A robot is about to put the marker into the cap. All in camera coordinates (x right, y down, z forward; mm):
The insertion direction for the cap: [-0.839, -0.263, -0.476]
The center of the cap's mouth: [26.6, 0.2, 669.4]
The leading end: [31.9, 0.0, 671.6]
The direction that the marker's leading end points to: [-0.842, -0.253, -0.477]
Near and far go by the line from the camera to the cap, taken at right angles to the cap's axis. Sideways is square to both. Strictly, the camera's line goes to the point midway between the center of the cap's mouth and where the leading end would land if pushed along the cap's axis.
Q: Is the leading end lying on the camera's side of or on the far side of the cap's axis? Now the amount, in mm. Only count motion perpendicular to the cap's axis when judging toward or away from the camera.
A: 0 mm
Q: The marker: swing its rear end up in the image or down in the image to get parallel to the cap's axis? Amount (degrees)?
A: Down, 0.6°
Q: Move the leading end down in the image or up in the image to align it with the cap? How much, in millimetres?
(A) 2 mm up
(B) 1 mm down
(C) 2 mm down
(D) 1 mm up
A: C
